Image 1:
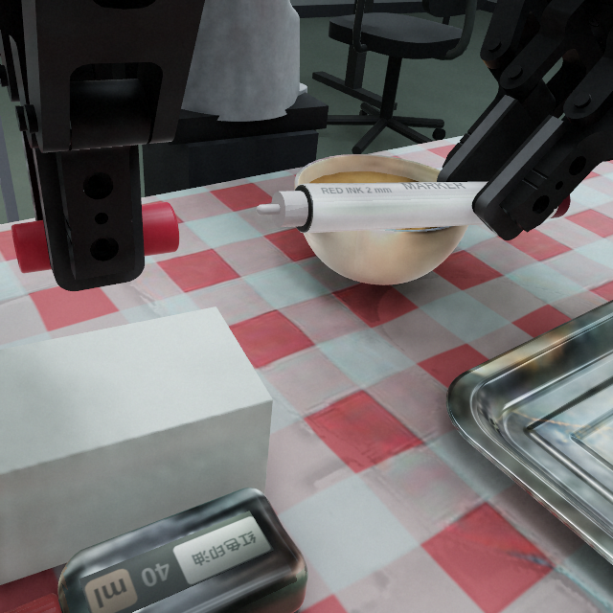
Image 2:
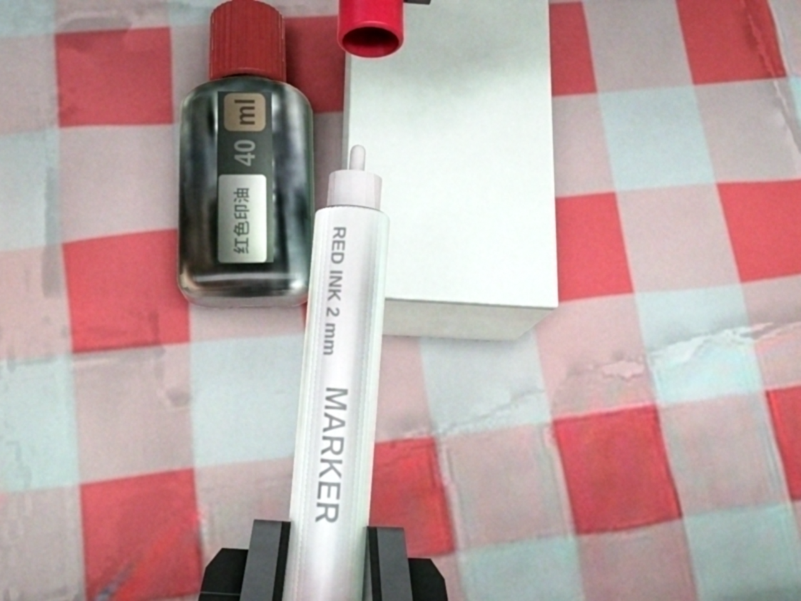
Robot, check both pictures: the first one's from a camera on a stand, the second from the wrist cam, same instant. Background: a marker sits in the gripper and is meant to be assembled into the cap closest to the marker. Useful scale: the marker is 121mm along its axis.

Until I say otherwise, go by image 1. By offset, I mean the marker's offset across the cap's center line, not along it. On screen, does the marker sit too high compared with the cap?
Yes
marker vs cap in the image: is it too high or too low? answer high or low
high
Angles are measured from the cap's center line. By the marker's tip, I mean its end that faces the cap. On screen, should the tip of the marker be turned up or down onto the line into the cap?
down
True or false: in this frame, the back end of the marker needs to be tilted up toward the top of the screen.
True
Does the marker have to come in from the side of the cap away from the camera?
No
